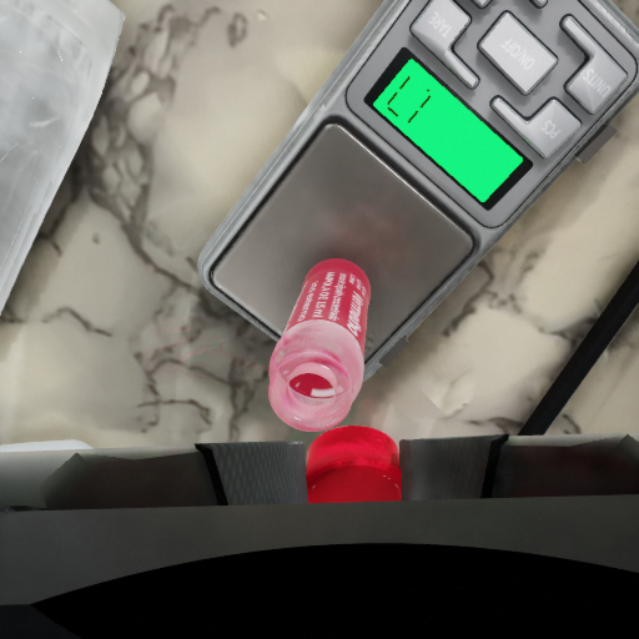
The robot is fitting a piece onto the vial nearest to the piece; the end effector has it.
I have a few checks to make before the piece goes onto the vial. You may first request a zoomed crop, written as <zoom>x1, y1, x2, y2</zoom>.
<zoom>180, 299, 520, 639</zoom>
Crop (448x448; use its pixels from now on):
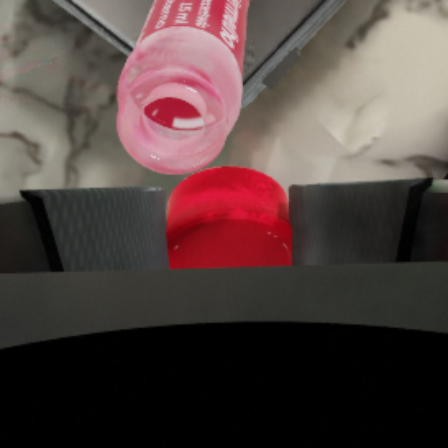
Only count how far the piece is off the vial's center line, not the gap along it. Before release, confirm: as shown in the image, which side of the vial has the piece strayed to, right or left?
Right
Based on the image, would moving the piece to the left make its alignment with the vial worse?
No
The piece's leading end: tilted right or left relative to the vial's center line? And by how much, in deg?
Left, 8 degrees
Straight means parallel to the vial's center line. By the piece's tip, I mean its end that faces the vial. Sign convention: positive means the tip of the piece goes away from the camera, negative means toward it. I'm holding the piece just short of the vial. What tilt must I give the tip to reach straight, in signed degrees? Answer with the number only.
15
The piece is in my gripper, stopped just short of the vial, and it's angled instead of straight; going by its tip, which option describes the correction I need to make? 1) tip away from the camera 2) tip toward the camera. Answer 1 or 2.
1
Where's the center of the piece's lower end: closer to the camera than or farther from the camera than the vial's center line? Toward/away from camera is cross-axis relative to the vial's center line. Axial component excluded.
Farther
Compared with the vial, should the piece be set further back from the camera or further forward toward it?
Further forward
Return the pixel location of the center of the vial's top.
(170, 129)
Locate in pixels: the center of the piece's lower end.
(227, 205)
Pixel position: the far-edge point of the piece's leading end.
(217, 243)
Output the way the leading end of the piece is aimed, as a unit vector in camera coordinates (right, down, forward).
[0.01, -0.61, 0.79]
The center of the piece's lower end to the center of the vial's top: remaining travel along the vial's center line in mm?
7.2 mm
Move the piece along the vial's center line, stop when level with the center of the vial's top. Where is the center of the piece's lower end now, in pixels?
(230, 176)
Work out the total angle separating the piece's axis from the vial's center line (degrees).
17 degrees
